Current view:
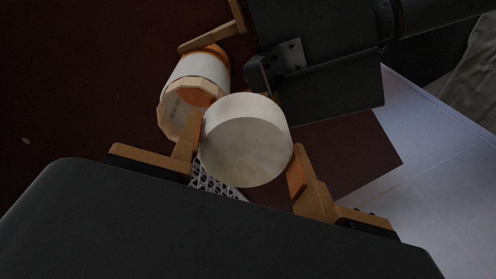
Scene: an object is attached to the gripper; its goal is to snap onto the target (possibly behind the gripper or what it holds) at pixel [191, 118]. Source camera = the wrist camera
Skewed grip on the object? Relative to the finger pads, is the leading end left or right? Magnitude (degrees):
0°

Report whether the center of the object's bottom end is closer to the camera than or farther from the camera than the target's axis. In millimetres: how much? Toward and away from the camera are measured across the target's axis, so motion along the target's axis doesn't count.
Closer, 9.3 mm

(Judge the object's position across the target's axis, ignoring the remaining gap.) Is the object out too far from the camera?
No

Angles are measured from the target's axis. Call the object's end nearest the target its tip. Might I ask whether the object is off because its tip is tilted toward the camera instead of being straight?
Yes

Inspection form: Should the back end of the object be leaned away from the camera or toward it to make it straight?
The back end should be leaned 5° toward the camera.

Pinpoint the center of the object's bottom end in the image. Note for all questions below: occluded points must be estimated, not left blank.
[244, 131]

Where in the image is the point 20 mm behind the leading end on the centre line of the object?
[245, 151]

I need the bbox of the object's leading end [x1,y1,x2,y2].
[200, 92, 286, 164]

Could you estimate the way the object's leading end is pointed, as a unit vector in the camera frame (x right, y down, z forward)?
[-0.04, -0.57, 0.82]

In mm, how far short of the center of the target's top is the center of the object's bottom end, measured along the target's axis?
28.3 mm

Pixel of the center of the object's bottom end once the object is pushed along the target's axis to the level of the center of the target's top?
[242, 111]
